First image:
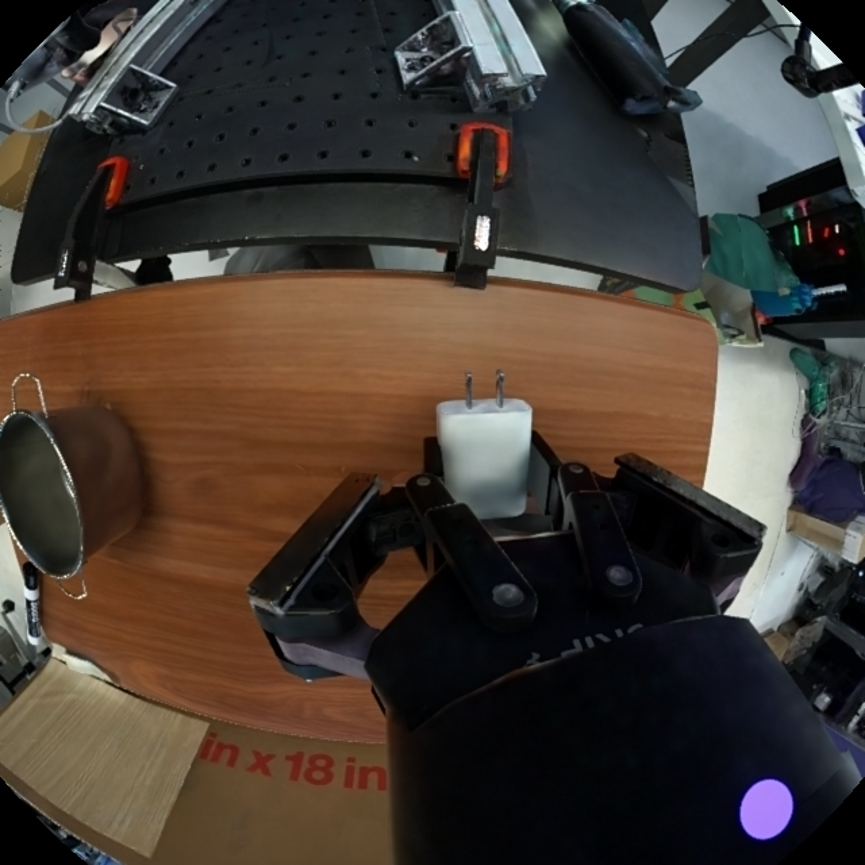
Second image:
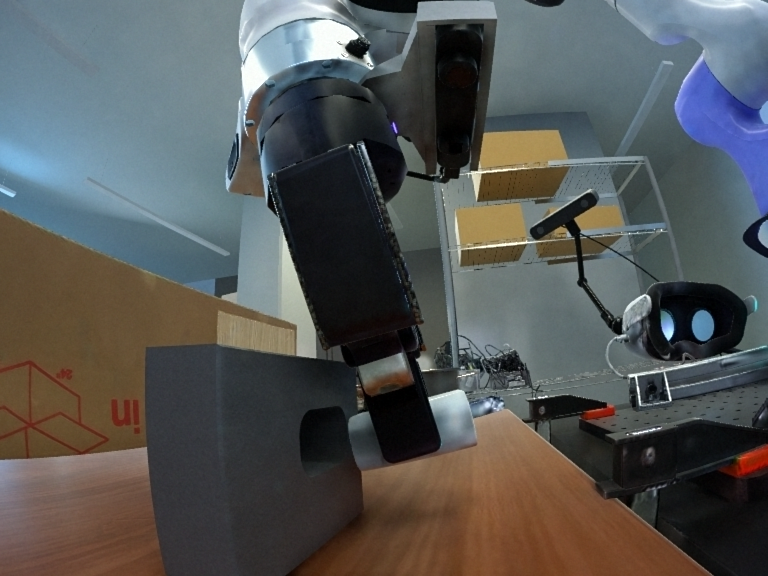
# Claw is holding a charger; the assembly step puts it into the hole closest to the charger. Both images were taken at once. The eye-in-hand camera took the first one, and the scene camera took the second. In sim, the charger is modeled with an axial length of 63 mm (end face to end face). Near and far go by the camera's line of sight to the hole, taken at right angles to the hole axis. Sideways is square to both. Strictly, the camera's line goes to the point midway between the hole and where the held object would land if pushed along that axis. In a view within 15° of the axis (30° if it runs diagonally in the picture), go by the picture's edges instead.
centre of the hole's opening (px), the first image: (533, 522)
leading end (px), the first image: (482, 506)
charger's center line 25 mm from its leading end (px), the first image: (483, 456)
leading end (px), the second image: (360, 440)
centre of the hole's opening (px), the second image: (326, 439)
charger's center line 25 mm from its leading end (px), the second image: (417, 428)
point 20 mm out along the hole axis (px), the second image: (376, 440)
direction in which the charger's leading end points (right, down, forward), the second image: [-0.97, 0.25, 0.06]
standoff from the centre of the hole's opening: 4 mm
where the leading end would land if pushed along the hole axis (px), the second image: (351, 440)
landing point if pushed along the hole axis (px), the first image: (481, 515)

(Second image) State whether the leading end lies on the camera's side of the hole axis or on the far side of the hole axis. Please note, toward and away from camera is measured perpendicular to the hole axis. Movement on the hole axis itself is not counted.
far side

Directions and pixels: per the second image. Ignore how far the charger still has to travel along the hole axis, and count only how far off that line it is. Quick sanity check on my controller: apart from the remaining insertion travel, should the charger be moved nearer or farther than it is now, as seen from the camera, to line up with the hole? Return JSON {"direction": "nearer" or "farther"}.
{"direction": "nearer"}

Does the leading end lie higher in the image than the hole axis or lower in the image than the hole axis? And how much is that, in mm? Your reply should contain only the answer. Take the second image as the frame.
0 mm

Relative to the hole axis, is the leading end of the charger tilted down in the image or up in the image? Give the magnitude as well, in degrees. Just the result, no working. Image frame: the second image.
12 degrees down

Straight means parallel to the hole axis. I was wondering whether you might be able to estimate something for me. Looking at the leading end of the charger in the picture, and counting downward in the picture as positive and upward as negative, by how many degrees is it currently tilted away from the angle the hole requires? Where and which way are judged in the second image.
+12°

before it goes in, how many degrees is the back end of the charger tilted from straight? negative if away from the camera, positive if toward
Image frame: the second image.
-8°

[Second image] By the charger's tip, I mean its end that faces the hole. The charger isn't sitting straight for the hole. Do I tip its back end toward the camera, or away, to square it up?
Toward

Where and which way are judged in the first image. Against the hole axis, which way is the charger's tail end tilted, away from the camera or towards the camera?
towards

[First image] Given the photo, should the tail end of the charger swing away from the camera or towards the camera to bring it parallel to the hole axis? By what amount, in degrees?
13 degrees away
